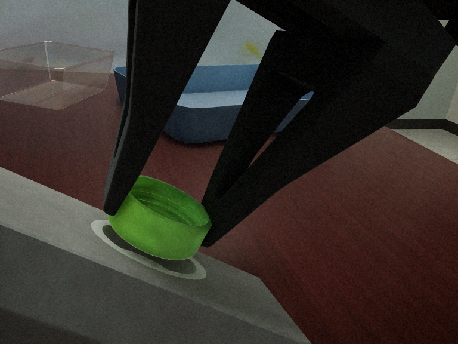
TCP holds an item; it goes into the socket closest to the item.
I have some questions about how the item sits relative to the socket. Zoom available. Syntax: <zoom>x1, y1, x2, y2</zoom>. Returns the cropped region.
<zoom>60, 150, 230, 320</zoom>
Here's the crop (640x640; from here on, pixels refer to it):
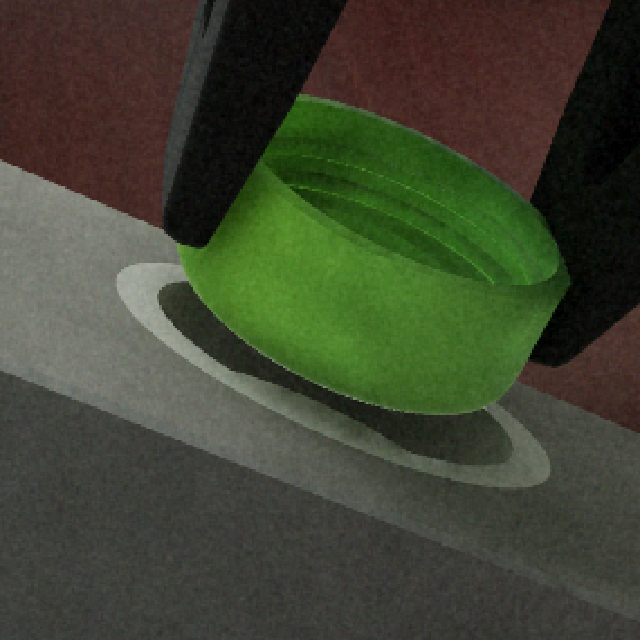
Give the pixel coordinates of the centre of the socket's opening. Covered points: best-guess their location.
[340, 369]
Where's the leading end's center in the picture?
[343, 314]
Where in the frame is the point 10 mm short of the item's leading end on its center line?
[395, 215]
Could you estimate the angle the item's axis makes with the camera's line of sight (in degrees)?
65
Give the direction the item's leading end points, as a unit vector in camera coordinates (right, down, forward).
[-0.47, 0.85, 0.23]
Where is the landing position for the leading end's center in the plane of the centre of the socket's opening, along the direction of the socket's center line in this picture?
[322, 357]
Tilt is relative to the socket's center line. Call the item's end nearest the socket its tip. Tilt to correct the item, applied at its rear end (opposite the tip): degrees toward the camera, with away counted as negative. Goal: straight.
-12°
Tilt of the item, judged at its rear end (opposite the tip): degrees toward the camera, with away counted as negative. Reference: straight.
12°
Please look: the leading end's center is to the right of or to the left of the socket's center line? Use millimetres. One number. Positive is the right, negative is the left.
-1.8
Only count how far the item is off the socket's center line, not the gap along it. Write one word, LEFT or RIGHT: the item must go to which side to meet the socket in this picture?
RIGHT
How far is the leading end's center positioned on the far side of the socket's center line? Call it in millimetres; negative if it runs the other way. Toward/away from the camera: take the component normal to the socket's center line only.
1.3
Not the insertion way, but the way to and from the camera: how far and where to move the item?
1.3 mm closer to the camera
